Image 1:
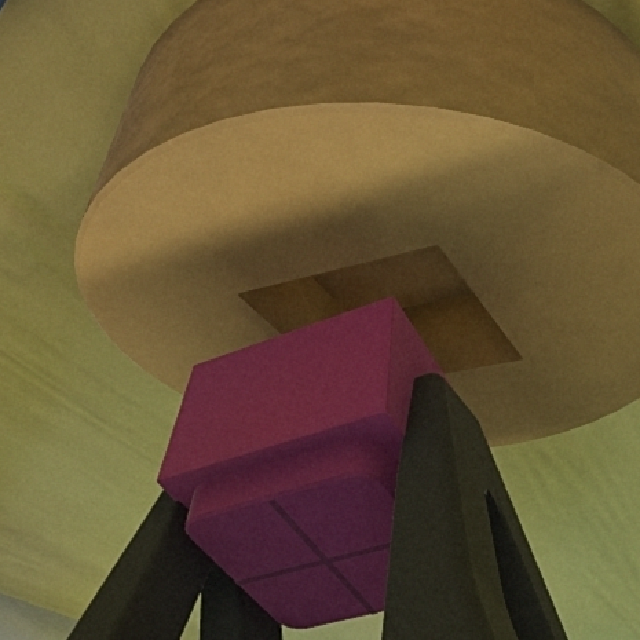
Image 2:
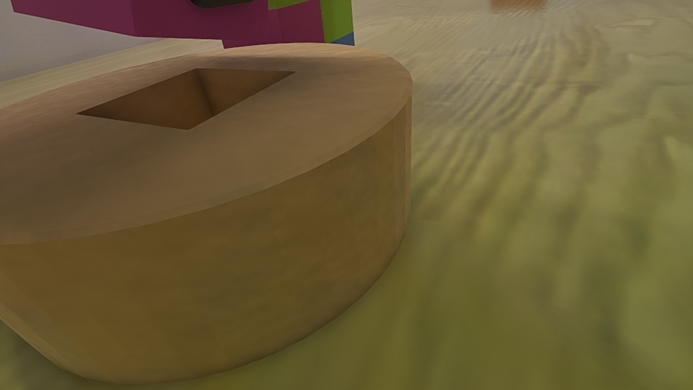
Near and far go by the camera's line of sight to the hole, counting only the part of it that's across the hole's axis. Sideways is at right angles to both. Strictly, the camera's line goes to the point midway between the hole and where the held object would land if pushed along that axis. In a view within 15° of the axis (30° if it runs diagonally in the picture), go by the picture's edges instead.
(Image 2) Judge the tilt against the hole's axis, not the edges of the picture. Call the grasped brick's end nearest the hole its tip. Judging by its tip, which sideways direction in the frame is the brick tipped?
Left
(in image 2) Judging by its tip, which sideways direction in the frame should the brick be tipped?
Right
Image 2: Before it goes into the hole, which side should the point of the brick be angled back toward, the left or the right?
It should be angled back toward the right.
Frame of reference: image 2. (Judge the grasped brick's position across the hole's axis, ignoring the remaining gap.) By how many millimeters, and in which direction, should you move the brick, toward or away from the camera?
5 mm toward the camera
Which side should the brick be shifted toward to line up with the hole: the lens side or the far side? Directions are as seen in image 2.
the lens side
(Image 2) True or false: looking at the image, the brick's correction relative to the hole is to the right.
True
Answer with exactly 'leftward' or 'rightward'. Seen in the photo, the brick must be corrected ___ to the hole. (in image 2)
rightward
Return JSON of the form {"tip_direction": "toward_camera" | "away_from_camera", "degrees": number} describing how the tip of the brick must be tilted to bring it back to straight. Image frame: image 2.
{"tip_direction": "away_from_camera", "degrees": 2}
